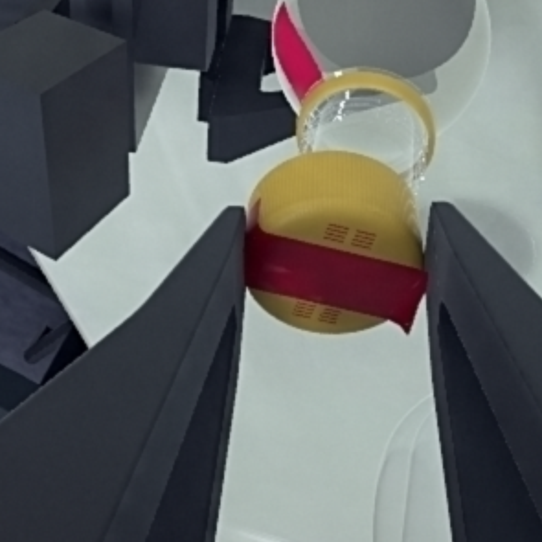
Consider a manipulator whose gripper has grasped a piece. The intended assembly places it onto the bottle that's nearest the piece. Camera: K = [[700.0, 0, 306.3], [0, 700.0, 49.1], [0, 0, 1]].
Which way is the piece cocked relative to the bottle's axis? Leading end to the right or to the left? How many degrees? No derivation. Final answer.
Left, 8°
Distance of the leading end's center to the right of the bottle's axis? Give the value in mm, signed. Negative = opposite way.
-3.6
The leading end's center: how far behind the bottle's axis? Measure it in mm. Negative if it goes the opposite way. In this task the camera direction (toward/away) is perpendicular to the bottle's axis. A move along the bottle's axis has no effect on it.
-8.3
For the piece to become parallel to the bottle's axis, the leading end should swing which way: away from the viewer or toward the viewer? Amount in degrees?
Toward, 2°
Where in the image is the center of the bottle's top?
(359, 174)
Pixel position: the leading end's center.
(332, 219)
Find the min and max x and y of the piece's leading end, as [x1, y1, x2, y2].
[246, 150, 417, 281]
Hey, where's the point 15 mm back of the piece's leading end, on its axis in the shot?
(332, 286)
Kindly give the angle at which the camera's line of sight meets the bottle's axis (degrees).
39°
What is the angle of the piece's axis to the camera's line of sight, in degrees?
42°
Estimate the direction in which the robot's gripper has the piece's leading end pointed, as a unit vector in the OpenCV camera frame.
[0.02, -0.48, 0.88]
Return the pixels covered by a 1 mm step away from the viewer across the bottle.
3.8
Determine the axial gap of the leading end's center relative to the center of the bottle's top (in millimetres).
23.4 mm
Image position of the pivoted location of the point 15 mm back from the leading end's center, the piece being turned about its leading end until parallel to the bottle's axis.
(318, 286)
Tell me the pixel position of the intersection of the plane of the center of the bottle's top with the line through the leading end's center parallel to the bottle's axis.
(347, 139)
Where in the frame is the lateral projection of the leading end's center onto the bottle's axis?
(346, 257)
